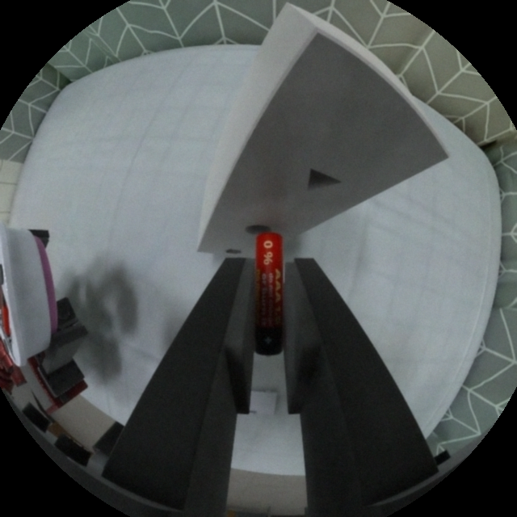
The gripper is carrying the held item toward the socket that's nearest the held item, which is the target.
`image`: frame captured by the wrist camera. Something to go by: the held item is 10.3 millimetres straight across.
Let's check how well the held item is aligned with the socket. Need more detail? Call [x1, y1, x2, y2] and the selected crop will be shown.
[200, 200, 350, 350]
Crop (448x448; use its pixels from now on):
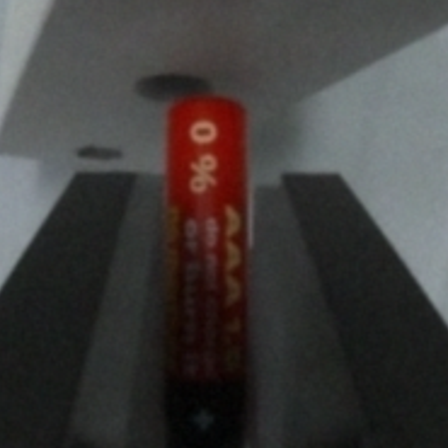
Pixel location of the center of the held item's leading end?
(207, 105)
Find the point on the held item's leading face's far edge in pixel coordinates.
(205, 118)
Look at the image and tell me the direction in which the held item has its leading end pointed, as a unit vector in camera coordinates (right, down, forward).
[0.01, -0.97, 0.23]
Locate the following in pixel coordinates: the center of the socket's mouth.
(174, 89)
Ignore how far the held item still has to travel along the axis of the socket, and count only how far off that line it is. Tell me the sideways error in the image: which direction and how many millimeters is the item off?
Right, 4 mm
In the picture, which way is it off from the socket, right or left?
right
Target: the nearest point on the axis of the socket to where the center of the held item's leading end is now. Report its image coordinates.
(174, 106)
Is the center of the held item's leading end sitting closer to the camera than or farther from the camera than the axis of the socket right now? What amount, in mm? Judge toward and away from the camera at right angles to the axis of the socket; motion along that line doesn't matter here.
closer, 1 mm
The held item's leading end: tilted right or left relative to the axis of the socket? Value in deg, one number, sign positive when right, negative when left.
-1.1
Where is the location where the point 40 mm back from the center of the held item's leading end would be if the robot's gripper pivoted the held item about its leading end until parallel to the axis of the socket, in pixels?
(197, 429)
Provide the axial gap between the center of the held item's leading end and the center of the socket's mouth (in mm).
2 mm
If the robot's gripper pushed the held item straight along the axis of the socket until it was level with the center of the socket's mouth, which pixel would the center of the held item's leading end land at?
(207, 89)
